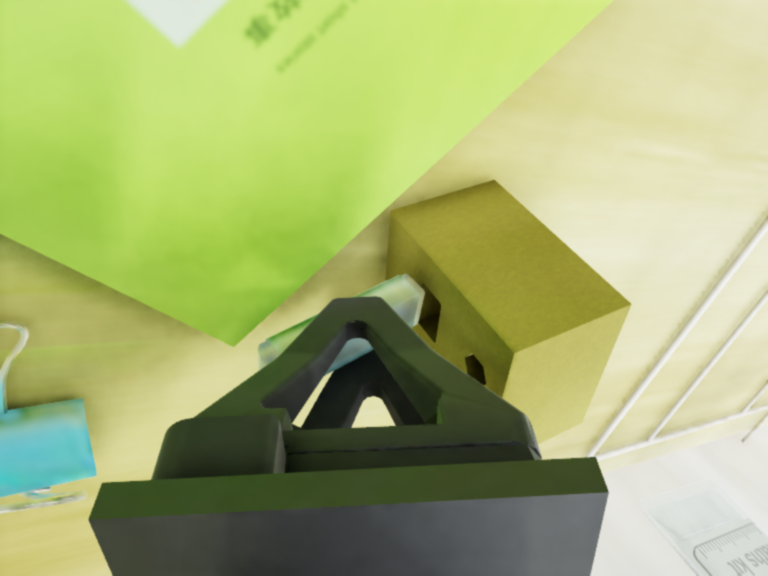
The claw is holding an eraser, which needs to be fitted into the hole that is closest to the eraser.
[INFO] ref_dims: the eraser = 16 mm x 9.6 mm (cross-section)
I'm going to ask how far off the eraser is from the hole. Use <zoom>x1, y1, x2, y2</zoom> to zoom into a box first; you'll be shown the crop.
<zoom>310, 200, 480, 370</zoom>
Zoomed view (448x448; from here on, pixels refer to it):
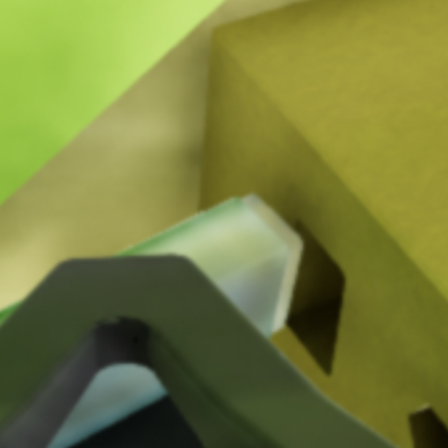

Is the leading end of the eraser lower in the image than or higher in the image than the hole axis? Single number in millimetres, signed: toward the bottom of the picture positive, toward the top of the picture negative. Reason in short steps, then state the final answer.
Leading end at (272, 259), hole at (313, 298)
Gap along the axis ≈ 2.1 mm
Pushed straight in, it lands at (288, 253)
Its miss has a component of 51.3 px toward the top of the picture
Scale that way ≈ 8.9 px/mm
Offset = 51.3 / 8.9 = 5.8 mm
So: -5.8

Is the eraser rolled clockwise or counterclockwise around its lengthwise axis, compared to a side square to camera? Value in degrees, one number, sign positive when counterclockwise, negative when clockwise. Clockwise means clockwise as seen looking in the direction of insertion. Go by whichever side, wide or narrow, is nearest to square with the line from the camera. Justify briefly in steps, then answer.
Across its leading end, its midline runs from (247, 234) to (298, 284)
Square to the camera, that would run from (254, 223) to (290, 294)
So it's rolled about 33° counterclockwise
So: 33

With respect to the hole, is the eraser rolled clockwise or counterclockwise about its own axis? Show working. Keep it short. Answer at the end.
Across its leading end, its midline runs from (247, 234) to (298, 284)
Matched to the hole, that would run from (247, 236) to (298, 282)
So it's rolled about 4° clockwise
So: clockwise

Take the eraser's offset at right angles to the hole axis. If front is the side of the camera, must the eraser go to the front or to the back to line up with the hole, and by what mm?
To the front, 2.1 mm.

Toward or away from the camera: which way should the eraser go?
Toward the camera

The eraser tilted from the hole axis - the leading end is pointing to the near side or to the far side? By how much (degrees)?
far side, 7°

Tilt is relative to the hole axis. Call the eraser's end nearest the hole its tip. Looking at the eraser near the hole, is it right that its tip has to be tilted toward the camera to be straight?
Yes
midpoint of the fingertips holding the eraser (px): (142, 334)
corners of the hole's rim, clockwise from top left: (296, 215), (346, 275), (330, 380), (283, 320)
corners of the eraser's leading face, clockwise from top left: (256, 187), (308, 238), (288, 328), (239, 278)
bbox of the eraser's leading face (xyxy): [239, 187, 308, 328]
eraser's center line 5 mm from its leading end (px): (238, 276)
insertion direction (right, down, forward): [0.87, -0.30, 0.38]
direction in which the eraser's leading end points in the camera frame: [0.79, -0.38, 0.49]
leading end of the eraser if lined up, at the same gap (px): (297, 304)
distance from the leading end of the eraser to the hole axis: 6.1 mm
